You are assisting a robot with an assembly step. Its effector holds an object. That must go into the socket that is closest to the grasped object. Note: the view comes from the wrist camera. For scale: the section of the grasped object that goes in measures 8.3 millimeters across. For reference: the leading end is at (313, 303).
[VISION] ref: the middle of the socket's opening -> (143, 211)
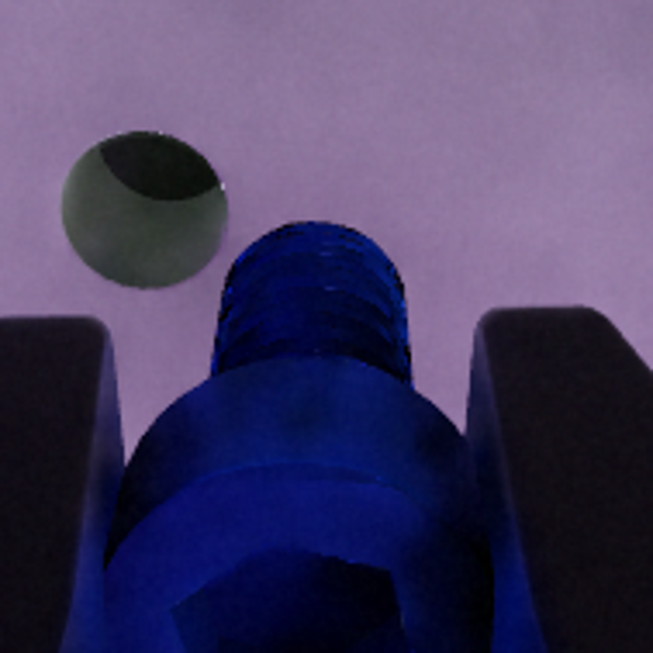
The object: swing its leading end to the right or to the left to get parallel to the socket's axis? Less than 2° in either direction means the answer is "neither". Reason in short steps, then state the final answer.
Leading end at (313, 303)
20 mm back along its center line: (296, 525)
If it were straight, that would be at (299, 531)
The difference has a component of 4.2 px to the left
At about 28.55 px/mm, that's 4.2 / 28.55 = 0.1 mm
Its back end leans asin(0.1 / 20) = 0° that way
=> neither
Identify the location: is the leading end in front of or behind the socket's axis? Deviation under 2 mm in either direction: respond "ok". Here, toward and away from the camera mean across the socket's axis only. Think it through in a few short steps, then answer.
Leading end at (313, 303), socket at (143, 211)
Gap along the axis ≈ 17.1 mm
Pushed straight in, it lands at (320, 177)
Its miss has a component of 66.8 px toward the viewer
Scale that way ≈ 17.34 px/mm
Offset = 66.8 / 17.34 = 3.9 mm
=> In front
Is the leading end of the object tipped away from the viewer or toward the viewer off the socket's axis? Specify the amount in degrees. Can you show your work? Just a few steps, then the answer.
If it were straight, the object would be seen about 23° from end-on
It's seen about 23° from end-on
Its back end leans 23 - 23 = 0°
=> 0°
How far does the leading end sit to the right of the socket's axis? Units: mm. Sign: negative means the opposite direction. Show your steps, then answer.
Leading end at (313, 303), socket at (143, 211)
Gap along the axis ≈ 17.1 mm
Pushed straight in, it lands at (320, 177)
Its miss has a component of 167.5 px to the right
Scale that way ≈ 18.53 px/mm
Offset = 167.5 / 18.53 = 9.0 mm
=> 9.0
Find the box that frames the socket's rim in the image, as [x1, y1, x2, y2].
[62, 133, 225, 287]
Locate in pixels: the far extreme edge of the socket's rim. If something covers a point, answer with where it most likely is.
(131, 286)
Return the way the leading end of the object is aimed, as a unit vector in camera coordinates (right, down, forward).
[0.12, -0.44, 0.89]
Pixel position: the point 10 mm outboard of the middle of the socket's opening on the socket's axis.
(121, 282)
